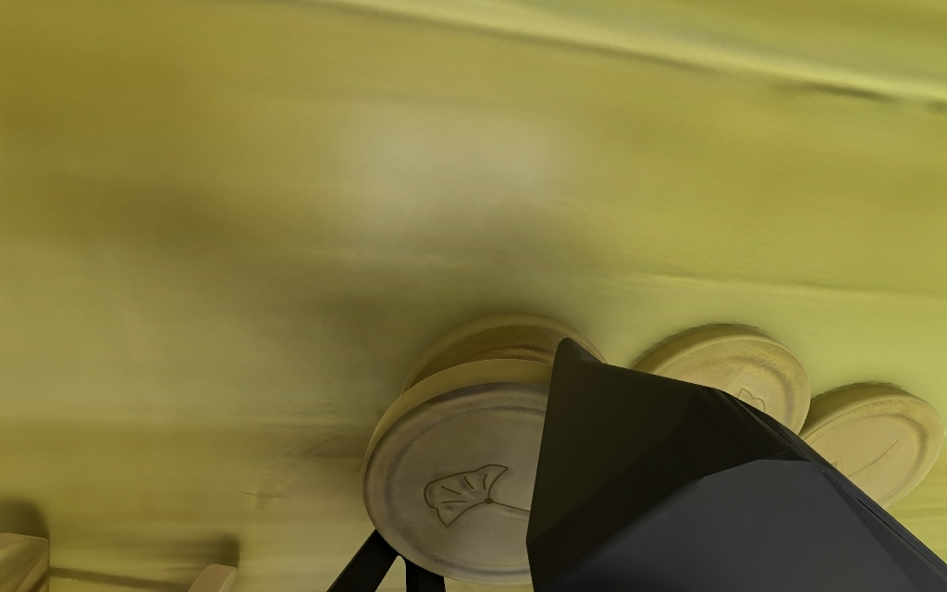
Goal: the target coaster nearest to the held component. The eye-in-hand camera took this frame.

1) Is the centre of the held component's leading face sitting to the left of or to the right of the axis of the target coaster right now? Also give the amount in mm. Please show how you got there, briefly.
Leading end at (501, 470), target coaster at (510, 422)
Gap along the axis ≈ 20.0 mm
Pushed straight on, it lands at (492, 424)
Its miss has a component of 18.3 px to the left
Scale that way ≈ 2.83 px/mm
Offset = 18.3 / 2.83 = 6.5 mm
=> 6.5 mm left
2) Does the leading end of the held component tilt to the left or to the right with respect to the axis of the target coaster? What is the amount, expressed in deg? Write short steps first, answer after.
Leading end at (501, 470)
10 mm back along its center line: (504, 501)
If it were straight, that would be at (507, 501)
The difference has a component of 3.7 px to the left
At about 3.67 px/mm, that's 3.7 / 3.67 = 1.0 mm
Its back end leans asin(1.0 / 10) = 6° that way, so its leading end points to the right
=> 6 degrees right
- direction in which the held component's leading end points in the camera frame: [0.01, -0.37, 0.93]
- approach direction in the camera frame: [-0.09, -0.36, 0.93]
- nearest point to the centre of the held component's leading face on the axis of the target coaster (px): (523, 468)
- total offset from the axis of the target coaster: 6.6 mm
